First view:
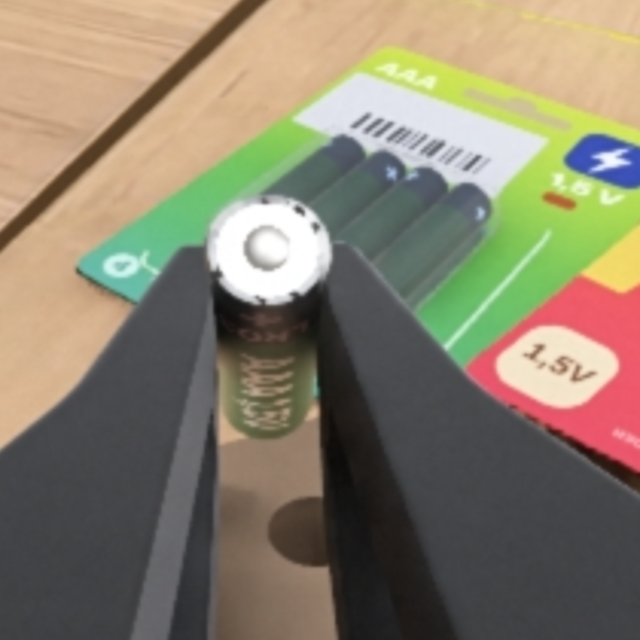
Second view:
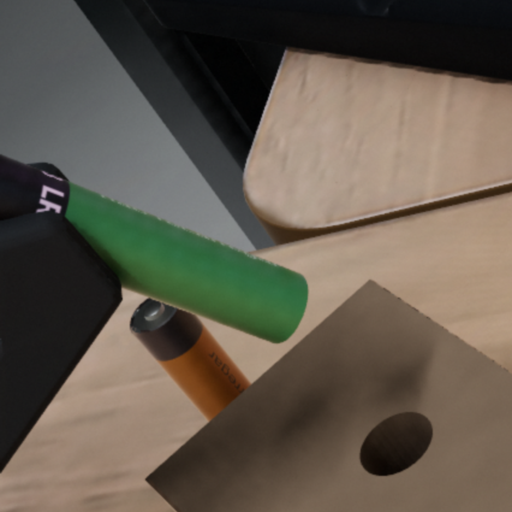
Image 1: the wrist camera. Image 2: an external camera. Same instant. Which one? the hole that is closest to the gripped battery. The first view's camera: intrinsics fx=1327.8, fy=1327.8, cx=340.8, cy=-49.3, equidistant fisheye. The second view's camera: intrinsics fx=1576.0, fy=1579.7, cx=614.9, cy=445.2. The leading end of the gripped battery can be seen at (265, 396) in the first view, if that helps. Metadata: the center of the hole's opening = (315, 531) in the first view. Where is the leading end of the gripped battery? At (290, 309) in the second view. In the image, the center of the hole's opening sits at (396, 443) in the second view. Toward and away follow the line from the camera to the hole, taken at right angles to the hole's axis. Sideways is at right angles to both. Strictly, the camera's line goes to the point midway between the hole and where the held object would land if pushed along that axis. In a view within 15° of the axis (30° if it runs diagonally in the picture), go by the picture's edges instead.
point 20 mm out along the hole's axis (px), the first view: (320, 417)
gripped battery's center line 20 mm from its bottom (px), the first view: (266, 340)
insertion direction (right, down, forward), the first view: [-0.04, 0.92, 0.40]
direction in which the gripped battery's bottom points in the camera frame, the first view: [-0.05, 0.57, 0.82]
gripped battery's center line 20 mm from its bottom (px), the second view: (156, 258)
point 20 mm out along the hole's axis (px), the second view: (331, 354)
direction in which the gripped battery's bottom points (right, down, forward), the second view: [0.76, 0.28, 0.59]
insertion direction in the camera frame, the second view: [0.35, 0.61, 0.71]
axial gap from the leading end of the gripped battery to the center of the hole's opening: 25 mm
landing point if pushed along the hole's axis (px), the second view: (374, 423)
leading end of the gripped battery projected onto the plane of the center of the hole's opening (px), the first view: (265, 544)
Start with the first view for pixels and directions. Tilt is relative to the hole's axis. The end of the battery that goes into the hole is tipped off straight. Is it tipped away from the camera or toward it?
away
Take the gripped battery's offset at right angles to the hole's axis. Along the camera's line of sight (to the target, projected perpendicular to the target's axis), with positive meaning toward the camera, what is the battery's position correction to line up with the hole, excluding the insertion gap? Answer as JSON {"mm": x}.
{"mm": -2}
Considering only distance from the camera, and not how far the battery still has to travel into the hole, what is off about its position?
It is too close to the camera
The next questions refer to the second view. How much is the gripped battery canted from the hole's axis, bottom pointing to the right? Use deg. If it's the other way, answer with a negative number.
+30
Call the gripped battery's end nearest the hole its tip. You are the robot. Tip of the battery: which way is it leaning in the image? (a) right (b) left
a
